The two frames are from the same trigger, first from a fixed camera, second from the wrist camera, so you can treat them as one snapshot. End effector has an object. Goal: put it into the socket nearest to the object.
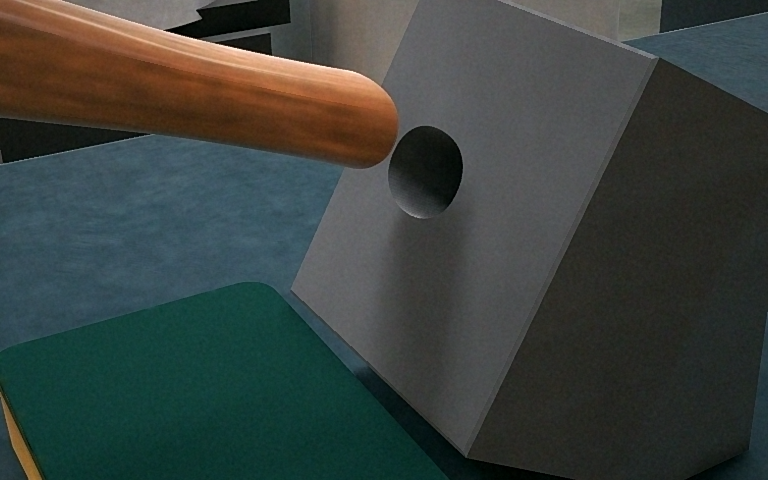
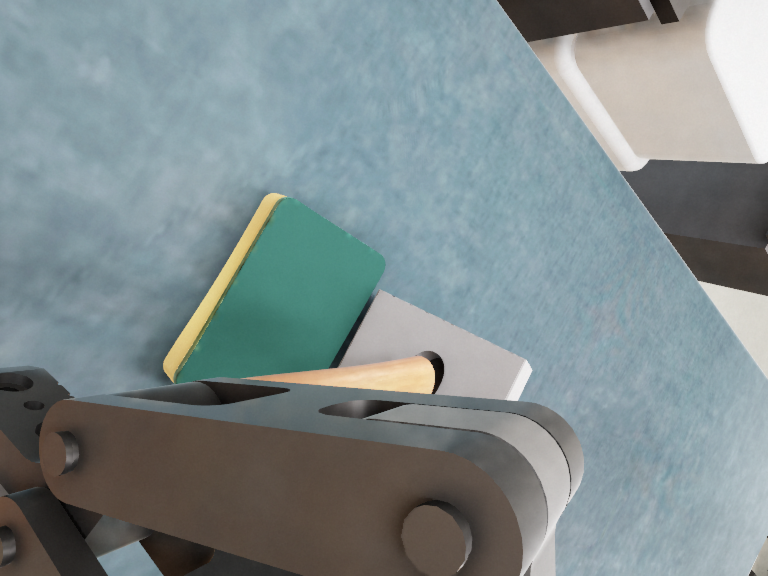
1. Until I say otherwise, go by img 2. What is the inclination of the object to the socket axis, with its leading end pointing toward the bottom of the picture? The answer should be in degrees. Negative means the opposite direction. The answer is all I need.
-15
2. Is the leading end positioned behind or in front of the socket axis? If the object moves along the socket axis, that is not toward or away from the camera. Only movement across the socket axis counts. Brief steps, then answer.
Img 2: leading end at (415, 383), socket at (422, 377)
Img 1: leading end at (355, 120), socket at (423, 171)
Let g be the gap along the axis, d the offset away from img 2's camera, and s the offset downward in img 2
s ≈ 4.3 mm
In img 2 it looks 1.7 mm out along the axis: 0.27 g + 0.96 d - 0.03 s = 1.7
In img 1 it looks 18.1 mm out along the axis: 0.81 g + 0.01 d - 0.59 s = 18.1
Solving: g = 25.5 mm, d = -5.3 mm
Answer: in front
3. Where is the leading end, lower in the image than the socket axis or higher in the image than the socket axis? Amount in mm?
4.3 mm lower
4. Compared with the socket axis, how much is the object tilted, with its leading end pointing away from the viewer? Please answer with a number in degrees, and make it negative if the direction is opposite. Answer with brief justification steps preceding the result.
Leading end at (415, 383)
20 mm back along its center line: (395, 388)
If it were straight, that would be at (403, 379)
The difference has a component of 5.3 px away from the viewer
At about 2.13 px/mm, that's 5.3 / 2.13 = 2.5 mm
Its rear end leans asin(2.5 / 20) = 7° that way, so its leading end points toward the viewer
Answer: -7
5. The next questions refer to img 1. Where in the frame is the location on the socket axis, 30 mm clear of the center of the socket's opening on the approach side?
(321, 133)
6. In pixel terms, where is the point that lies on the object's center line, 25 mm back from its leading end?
(274, 105)
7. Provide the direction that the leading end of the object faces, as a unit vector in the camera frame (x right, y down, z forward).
[0.64, 0.05, 0.76]
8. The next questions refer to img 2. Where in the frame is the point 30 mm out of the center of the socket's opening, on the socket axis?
(406, 370)
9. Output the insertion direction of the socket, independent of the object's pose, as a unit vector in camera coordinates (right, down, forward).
[0.32, 0.26, 0.91]
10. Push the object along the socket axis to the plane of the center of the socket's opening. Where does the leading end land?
(428, 388)
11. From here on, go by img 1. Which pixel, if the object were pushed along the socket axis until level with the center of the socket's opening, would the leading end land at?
(442, 153)
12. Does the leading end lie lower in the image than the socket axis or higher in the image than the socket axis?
higher
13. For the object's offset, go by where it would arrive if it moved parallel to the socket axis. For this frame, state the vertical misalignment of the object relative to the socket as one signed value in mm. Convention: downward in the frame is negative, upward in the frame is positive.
+5.4 mm
